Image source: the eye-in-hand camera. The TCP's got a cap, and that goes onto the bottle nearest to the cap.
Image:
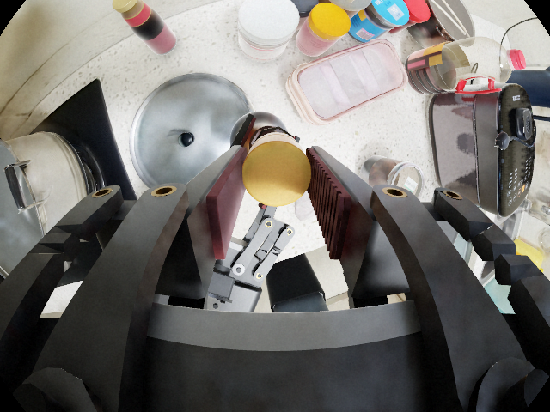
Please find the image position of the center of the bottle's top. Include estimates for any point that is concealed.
(274, 148)
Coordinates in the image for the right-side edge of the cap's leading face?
(303, 159)
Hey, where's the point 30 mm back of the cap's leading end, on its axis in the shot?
(276, 174)
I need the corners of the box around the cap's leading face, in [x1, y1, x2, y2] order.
[249, 132, 302, 183]
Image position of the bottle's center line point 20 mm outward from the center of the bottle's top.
(280, 150)
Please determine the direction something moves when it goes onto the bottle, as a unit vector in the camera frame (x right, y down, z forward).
[-0.14, -0.32, 0.94]
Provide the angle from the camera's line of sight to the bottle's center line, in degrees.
9 degrees
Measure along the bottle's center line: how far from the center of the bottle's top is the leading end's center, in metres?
Hard to tell when looking along the axis: probably 0.0000 to 0.0080 m. A look from the side would settle it.
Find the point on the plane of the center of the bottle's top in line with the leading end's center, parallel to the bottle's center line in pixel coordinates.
(274, 158)
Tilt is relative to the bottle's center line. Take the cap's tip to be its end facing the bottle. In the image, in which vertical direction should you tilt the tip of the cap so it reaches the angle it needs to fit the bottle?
Down
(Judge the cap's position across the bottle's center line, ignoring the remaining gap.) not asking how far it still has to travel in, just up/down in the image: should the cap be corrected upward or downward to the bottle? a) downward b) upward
b
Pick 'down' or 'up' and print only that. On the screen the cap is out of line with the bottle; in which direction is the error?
down
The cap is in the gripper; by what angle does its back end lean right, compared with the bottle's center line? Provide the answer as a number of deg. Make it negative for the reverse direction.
-8
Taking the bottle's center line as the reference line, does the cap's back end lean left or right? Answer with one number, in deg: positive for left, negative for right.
8
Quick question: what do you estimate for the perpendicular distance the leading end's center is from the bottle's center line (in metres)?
0.0061 m
